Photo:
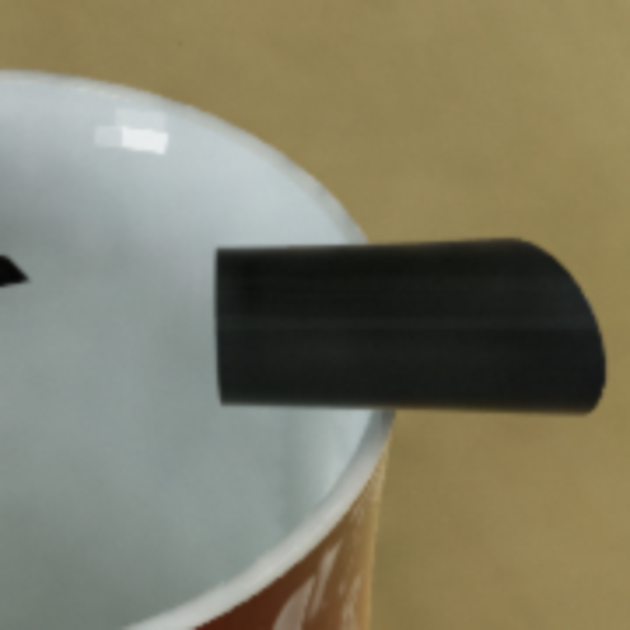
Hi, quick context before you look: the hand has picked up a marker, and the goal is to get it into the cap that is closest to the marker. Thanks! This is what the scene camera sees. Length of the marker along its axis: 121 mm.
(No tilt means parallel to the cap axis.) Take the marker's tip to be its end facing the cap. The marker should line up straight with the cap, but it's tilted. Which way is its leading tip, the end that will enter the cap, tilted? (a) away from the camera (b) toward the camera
a
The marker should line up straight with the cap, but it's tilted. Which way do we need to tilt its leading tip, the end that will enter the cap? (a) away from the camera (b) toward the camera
b
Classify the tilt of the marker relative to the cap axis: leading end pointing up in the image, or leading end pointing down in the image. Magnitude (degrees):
down, 18°
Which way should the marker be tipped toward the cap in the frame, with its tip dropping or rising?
rising
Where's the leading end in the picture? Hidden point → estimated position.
(31, 281)
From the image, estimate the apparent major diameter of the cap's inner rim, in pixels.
139 px
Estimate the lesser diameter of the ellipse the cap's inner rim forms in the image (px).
5 px
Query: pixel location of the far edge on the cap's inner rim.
(219, 326)
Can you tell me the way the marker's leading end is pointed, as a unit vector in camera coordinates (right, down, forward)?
[0.91, 0.30, 0.30]
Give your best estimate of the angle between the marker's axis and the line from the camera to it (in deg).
82°
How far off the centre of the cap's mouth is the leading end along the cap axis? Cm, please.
1.84 cm
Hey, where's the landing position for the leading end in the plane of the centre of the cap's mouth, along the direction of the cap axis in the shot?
(217, 277)
